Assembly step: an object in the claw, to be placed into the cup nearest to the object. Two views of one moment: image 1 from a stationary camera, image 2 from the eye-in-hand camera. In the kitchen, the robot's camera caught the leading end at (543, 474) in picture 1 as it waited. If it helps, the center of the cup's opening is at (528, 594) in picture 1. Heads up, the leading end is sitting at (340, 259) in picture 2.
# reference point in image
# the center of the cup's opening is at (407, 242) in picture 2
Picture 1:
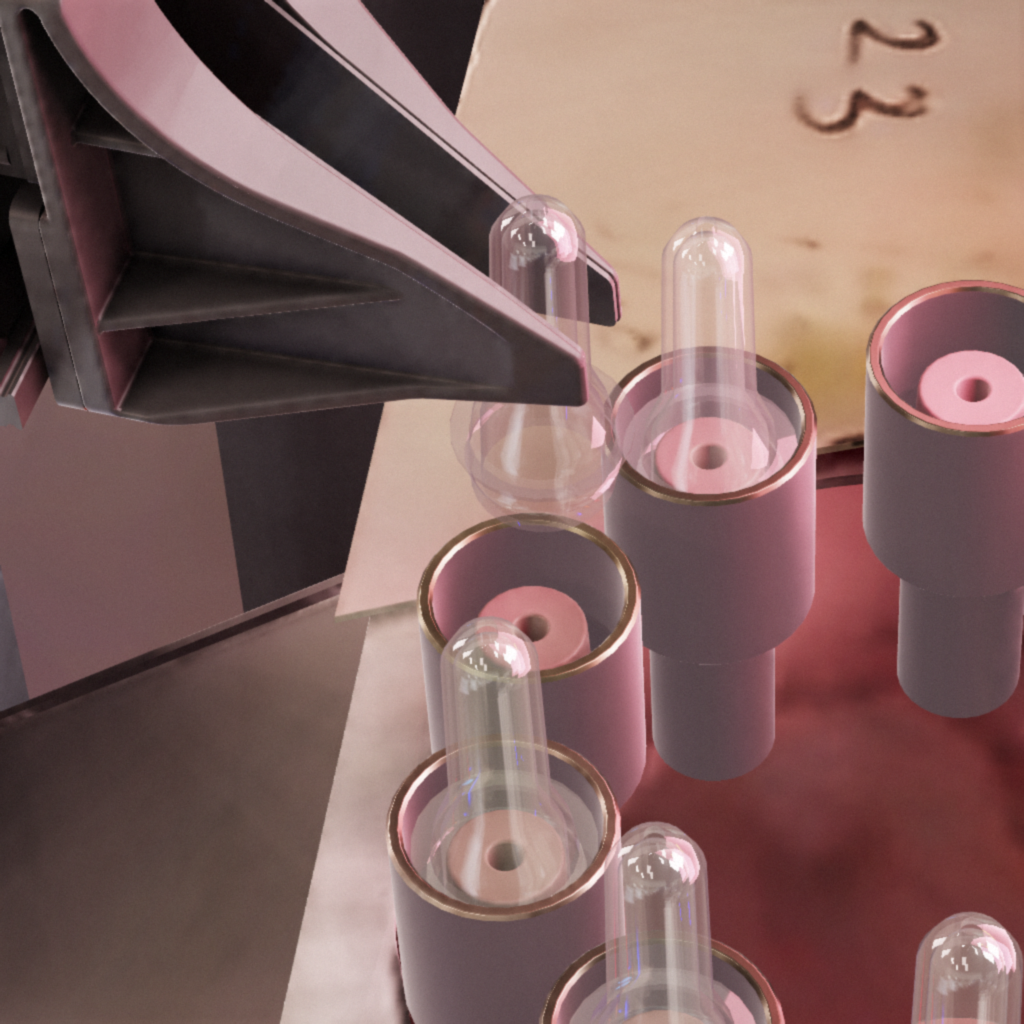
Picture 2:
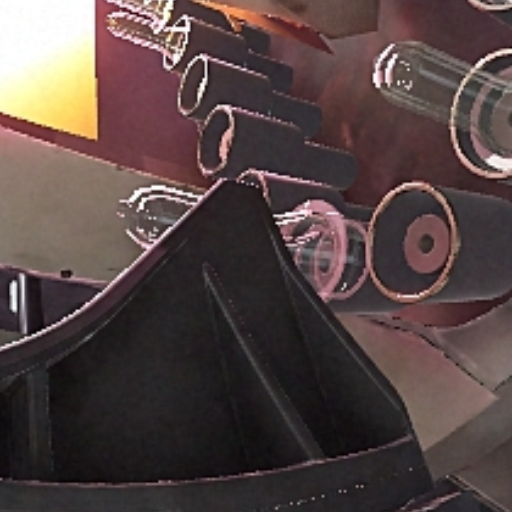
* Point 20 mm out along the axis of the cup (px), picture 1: (522, 518)
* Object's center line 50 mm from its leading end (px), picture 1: (538, 284)
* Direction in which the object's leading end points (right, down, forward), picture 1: [0.02, 0.61, 0.79]
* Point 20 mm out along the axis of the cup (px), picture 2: (361, 238)
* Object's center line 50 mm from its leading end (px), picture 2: (193, 228)
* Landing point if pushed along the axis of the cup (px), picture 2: (384, 262)
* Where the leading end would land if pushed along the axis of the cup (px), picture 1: (548, 545)

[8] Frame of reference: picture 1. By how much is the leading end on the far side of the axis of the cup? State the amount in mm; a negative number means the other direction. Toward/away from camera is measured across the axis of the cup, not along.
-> 10.9

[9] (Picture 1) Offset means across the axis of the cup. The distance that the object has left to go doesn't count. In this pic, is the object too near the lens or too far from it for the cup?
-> Too far

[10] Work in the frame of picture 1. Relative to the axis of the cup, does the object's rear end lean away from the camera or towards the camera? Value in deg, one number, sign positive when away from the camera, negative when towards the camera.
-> -4

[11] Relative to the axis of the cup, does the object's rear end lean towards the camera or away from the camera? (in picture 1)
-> Towards

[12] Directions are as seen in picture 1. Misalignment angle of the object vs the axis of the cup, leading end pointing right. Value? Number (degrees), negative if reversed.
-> -1

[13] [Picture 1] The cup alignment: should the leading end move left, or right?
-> Left

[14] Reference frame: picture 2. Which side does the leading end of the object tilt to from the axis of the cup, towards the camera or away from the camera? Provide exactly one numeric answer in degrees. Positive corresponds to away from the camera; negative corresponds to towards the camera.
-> 1

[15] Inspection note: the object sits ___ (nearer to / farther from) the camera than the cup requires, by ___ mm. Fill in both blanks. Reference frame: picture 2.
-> Farther from, 9.5 mm

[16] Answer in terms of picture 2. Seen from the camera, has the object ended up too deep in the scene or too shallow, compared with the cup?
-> Too deep

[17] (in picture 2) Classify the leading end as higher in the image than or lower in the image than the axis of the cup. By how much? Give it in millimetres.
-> Lower, 6.8 mm

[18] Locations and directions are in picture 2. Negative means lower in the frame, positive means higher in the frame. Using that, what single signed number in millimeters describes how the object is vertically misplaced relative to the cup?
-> -6.8 mm
